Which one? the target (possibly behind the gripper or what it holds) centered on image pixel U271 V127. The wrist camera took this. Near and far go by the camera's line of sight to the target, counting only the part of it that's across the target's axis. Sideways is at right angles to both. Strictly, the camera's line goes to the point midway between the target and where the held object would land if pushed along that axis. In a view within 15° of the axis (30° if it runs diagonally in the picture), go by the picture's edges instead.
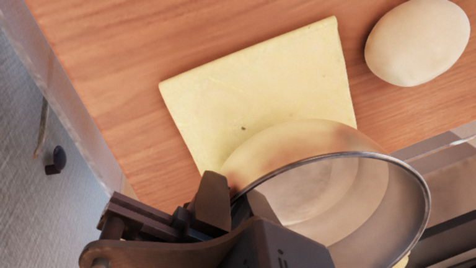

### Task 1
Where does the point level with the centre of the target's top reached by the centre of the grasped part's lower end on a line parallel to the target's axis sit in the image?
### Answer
(281, 161)

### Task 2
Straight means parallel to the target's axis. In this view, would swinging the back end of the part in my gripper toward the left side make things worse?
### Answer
Yes

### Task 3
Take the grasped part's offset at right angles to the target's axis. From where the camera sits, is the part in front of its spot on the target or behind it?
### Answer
behind

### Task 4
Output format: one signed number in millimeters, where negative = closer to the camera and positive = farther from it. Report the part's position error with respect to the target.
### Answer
26.0

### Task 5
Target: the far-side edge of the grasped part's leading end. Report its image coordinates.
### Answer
(315, 216)

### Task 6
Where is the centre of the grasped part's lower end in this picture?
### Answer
(291, 178)

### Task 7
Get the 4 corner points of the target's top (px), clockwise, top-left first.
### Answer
(155, 87), (338, 16), (363, 159), (217, 217)

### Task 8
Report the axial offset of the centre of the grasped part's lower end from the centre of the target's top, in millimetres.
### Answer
20.1 mm

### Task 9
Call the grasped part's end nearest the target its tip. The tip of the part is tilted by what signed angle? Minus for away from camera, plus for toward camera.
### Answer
+6°

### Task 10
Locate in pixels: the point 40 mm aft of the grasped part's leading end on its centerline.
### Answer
(312, 230)

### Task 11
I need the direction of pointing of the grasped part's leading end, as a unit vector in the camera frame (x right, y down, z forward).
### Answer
[-0.17, -0.59, 0.79]

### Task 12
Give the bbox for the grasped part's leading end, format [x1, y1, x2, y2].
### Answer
[221, 119, 359, 225]
